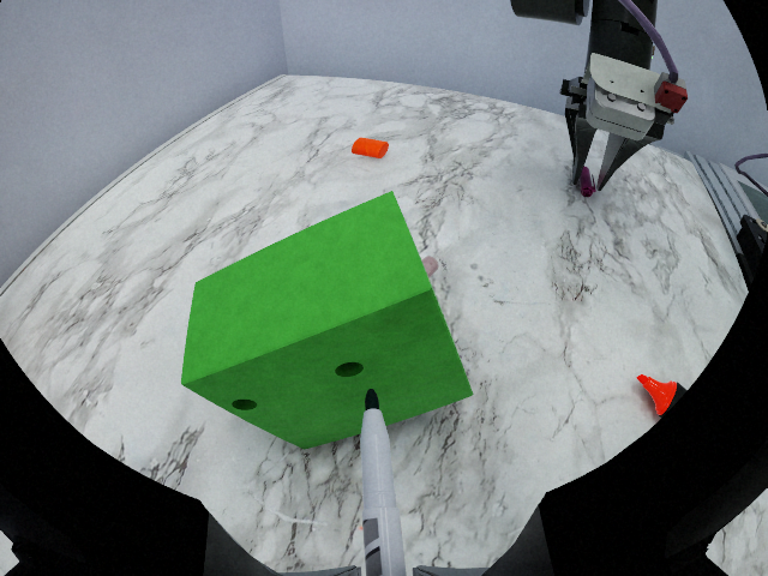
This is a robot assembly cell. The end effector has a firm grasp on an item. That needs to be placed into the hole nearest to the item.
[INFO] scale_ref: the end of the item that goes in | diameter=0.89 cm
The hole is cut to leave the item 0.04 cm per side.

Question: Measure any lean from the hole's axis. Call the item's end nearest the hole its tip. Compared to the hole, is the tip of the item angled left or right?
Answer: Right.
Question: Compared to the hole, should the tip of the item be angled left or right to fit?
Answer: Left.
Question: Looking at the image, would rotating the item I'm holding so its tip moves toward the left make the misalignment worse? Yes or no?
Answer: No
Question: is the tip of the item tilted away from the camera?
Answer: yes
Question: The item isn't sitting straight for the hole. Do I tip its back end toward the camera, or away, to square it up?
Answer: Away
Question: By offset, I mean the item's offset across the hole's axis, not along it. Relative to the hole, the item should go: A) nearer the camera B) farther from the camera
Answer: B
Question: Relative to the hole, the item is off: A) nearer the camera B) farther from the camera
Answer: A
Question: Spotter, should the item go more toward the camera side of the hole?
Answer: No
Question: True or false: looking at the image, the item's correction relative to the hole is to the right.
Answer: False
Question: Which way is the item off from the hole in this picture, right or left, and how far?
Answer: Right, 5.8 mm
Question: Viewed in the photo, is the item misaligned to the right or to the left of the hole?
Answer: Right
